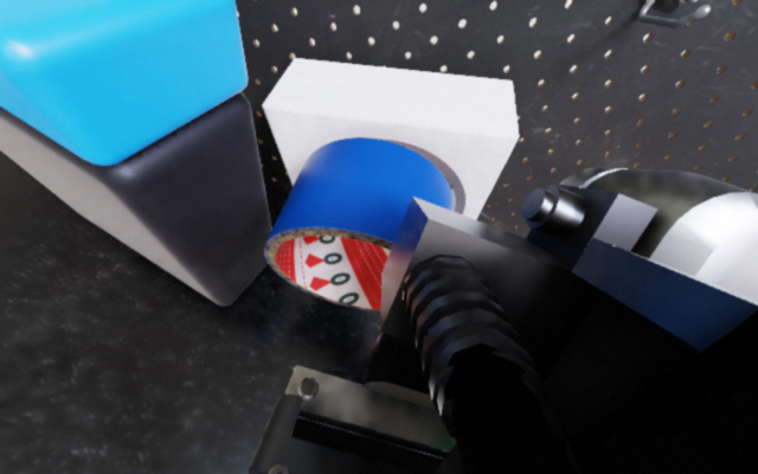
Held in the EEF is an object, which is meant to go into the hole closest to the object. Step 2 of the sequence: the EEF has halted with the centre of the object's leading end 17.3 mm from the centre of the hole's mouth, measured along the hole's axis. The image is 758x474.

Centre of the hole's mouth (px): (387, 201)
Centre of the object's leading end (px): (375, 201)
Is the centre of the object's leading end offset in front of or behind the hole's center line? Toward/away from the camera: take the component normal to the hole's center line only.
In front
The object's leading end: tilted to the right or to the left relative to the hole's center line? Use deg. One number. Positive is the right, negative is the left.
0
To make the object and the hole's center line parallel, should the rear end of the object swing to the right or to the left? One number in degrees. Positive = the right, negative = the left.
0
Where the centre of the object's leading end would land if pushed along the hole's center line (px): (380, 178)
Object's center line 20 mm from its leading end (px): (367, 231)
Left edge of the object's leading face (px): (301, 183)
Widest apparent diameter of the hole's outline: 134 px
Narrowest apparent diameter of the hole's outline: 86 px
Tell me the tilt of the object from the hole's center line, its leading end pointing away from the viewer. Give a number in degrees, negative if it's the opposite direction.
1
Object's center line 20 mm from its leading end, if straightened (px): (367, 231)
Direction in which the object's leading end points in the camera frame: [0.19, -0.83, 0.53]
